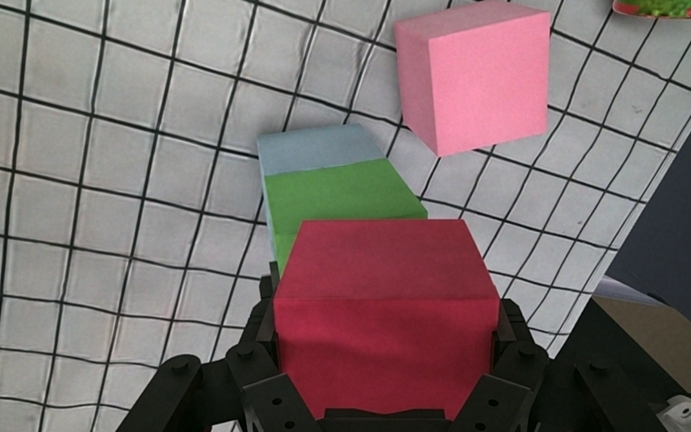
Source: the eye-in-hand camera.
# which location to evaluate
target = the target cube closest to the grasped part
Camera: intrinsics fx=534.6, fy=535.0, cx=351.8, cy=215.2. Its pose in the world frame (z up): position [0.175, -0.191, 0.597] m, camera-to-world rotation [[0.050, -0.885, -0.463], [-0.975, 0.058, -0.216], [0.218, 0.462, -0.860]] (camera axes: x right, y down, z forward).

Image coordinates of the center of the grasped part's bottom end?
[383, 291]

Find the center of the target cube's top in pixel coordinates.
[357, 284]

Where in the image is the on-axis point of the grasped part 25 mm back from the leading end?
[383, 319]

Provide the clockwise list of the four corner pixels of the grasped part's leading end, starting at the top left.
[302, 219], [464, 217], [458, 358], [311, 357]

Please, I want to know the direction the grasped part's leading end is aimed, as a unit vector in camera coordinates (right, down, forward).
[0.05, -0.34, 0.94]

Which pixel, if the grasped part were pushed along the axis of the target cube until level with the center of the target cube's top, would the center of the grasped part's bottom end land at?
[374, 271]

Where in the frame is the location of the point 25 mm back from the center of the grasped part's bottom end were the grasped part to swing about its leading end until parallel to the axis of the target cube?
[399, 326]

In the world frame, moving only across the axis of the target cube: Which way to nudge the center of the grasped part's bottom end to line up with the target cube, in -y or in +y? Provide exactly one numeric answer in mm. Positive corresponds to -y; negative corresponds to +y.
-8.0

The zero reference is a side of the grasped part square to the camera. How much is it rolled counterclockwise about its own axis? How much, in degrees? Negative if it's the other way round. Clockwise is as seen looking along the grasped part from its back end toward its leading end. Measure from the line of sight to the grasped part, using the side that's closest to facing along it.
0

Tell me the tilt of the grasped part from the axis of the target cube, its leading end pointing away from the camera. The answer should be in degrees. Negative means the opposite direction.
14

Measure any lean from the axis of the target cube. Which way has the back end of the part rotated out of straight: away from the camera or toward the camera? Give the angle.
Toward the camera, 14°

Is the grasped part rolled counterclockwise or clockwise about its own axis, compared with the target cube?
Clockwise

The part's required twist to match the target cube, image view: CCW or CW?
CCW

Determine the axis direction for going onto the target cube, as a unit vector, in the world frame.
[0.00, 0.00, -1.00]

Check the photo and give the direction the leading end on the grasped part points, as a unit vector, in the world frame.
[-0.14, -0.27, -0.95]

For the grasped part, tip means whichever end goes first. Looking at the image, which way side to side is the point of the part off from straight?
Right

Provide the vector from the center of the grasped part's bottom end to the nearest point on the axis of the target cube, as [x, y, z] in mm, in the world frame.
[-7.0, 8.0, 0.0]

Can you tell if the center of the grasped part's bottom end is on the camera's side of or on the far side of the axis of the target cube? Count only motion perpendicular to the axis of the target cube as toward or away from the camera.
Camera's side

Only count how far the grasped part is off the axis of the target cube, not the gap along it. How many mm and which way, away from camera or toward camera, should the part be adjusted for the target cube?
3.4 mm away from the camera.
